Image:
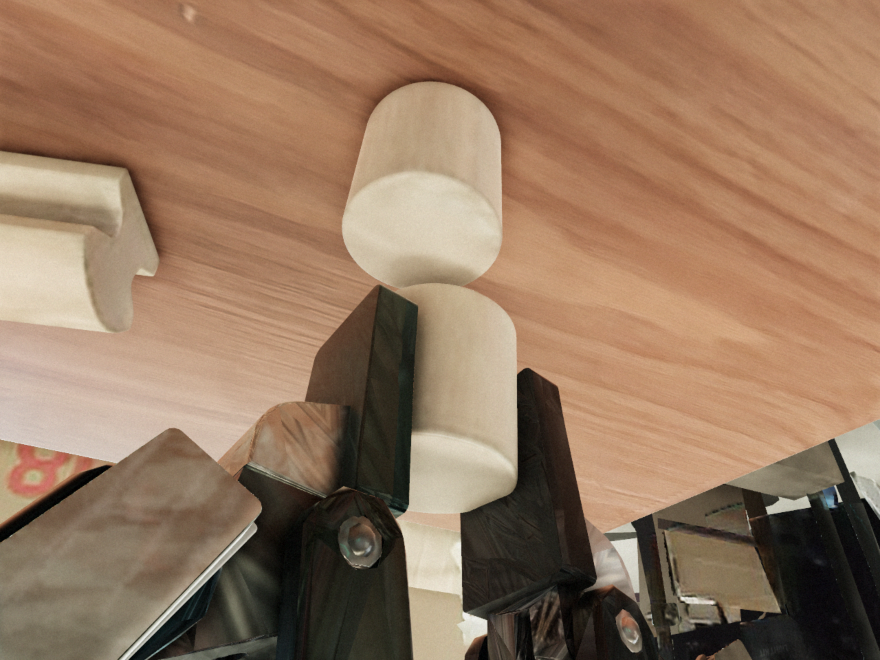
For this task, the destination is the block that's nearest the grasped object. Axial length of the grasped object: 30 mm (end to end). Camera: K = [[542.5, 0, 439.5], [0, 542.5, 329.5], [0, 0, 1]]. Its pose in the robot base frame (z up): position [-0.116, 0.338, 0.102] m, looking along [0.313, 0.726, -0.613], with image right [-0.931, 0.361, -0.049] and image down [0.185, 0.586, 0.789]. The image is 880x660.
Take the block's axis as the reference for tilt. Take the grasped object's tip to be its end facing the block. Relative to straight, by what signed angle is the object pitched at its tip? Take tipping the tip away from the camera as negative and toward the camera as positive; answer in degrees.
-3.0°

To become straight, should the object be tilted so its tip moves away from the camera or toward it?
It should be tilted so its tip moves toward the camera.

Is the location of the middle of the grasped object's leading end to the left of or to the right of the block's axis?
right

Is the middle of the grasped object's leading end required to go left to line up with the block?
yes

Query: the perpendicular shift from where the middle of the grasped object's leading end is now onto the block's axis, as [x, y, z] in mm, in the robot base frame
[-2.3, -16.9, 0.0]

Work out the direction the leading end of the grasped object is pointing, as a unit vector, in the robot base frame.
[-0.01, 0.06, -1.00]

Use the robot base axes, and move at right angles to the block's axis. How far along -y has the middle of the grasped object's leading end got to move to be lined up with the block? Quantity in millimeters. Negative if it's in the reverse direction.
16.9

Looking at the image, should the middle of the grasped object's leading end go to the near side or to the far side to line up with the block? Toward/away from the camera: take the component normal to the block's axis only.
near side

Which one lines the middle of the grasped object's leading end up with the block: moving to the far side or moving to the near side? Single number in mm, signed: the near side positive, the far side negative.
16.3

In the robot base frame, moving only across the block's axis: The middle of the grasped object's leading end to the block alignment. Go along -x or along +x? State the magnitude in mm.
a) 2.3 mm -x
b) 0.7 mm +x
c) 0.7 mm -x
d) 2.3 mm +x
a

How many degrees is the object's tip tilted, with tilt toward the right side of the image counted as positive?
2.1°

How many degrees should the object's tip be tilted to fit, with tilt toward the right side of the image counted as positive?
-2.1°
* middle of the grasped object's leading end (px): (441, 334)
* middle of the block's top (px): (421, 240)
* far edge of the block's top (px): (418, 294)
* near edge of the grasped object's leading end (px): (447, 281)
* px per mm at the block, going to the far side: 4.1
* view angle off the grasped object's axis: 49.7°
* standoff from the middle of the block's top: 8.3 mm
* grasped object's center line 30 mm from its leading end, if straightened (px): (432, 483)
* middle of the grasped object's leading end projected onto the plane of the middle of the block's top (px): (443, 302)
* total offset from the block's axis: 17.1 mm
